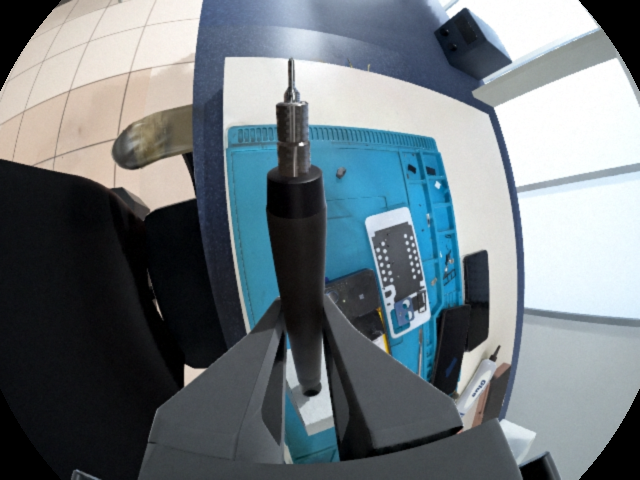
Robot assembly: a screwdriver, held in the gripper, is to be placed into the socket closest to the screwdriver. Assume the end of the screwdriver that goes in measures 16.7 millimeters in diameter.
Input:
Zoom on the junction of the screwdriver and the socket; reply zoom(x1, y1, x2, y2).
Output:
zoom(260, 330, 360, 430)
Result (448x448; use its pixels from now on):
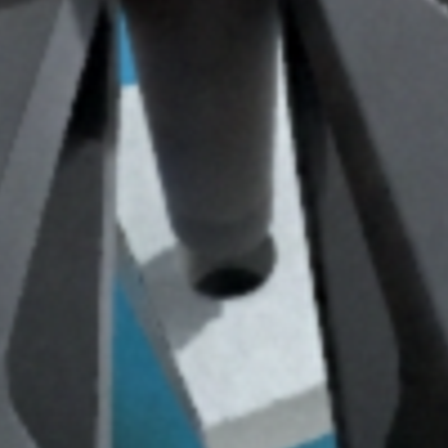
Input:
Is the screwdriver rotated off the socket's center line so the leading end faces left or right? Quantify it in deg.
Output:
0°
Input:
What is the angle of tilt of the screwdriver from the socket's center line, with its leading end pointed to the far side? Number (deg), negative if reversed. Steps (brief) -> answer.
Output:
Leading end at (220, 214)
50 mm back along its center line: (208, 78)
If it were straight, that would be at (203, 53)
The difference has a component of 25.0 px to the near side
At about 6.78 px/mm, that's 25.0 / 6.78 = 3.7 mm
Its tail end leans asin(3.7 / 50) = 4° that way, so its leading end points to the far side
Answer: +4
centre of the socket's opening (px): (225, 254)
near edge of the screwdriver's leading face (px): (226, 261)
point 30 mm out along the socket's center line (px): (217, 183)
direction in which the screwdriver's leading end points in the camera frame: [-0.01, 0.79, 0.61]
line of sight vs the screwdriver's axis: 20°
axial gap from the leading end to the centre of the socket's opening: 19.1 mm
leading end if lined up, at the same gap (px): (220, 211)
